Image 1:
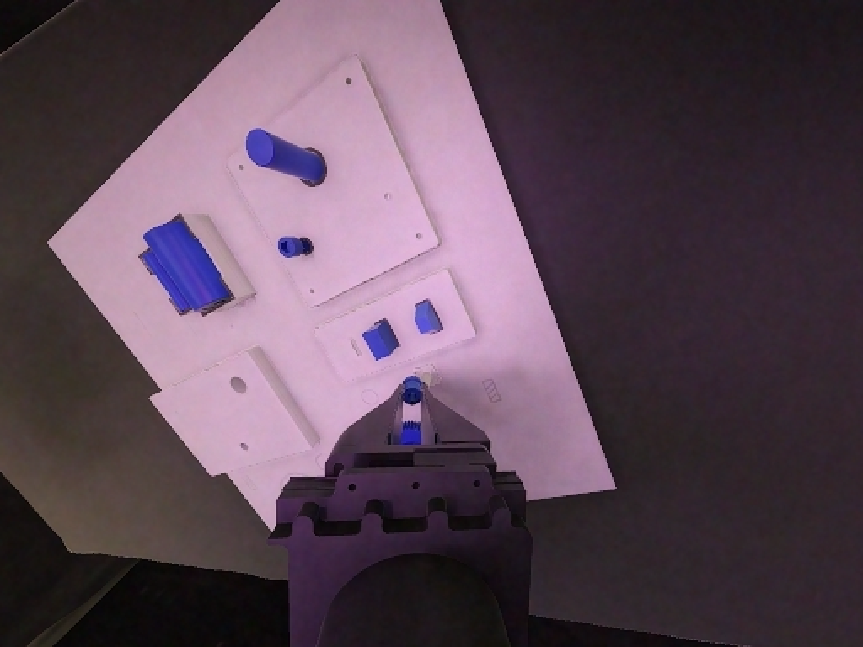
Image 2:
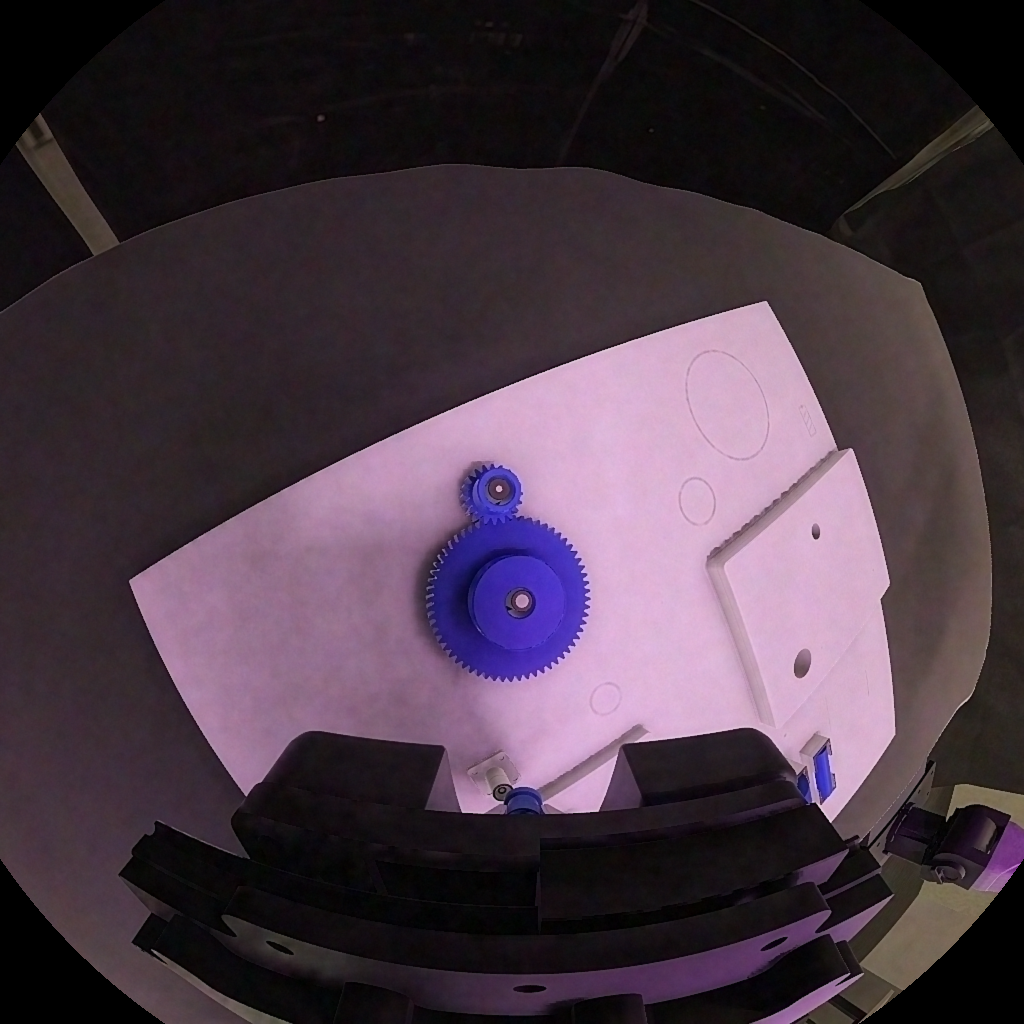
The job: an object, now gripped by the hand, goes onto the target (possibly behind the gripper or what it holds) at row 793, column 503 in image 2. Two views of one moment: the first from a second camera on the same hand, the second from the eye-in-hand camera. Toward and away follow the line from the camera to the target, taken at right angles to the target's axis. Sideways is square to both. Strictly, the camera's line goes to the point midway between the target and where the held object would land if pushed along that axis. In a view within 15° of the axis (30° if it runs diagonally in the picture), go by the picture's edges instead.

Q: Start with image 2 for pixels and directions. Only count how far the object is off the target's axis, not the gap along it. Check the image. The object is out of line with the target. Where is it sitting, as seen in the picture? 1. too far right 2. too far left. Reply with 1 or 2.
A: 1
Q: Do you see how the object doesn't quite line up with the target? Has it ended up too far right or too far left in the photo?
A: It's ended up too far right.
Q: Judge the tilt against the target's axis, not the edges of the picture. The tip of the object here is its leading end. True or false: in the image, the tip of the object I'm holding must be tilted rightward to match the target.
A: False
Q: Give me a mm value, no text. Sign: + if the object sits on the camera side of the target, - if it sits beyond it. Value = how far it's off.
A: -5.5
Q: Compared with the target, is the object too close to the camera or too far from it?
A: Too far
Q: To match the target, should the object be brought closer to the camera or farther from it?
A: Closer
